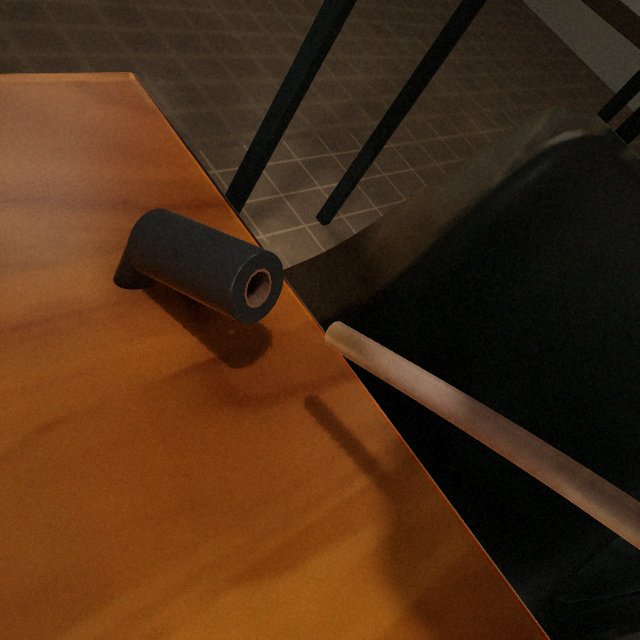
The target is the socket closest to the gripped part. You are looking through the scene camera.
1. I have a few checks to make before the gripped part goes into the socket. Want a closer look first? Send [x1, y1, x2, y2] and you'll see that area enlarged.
[210, 210, 450, 450]
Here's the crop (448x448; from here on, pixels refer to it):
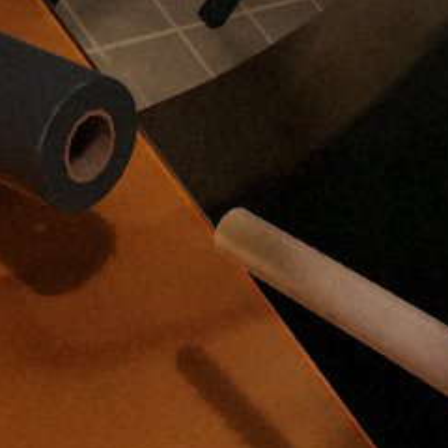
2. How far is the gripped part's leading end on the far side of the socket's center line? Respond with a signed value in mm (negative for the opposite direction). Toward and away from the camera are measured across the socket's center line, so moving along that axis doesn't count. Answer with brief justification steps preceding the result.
Leading end at (229,230), socket at (90,146)
Gap along the axis ≈ 30.9 mm
Pushed straight in, it lands at (98,169)
Its miss has a component of 17.2 px to the far side
Scale that way ≈ 3.34 px/mm
Offset = 17.2 / 3.34 = 5.1 mm
Answer: +5.1
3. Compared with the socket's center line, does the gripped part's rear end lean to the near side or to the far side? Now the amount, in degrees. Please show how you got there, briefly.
If it were straight, the gripped part would be seen about 60° from end-on
It's seen about 53° from end-on
Its rear end leans 60 - 53 = 7° to the near side, so its leading end points to the far side
Answer: 7° to the near side
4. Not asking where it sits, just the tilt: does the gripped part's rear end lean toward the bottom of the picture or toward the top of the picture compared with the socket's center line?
Down
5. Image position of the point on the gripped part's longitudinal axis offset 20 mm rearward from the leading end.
(316,279)
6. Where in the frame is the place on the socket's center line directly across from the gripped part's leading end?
(223,207)
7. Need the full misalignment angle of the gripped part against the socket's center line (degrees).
8
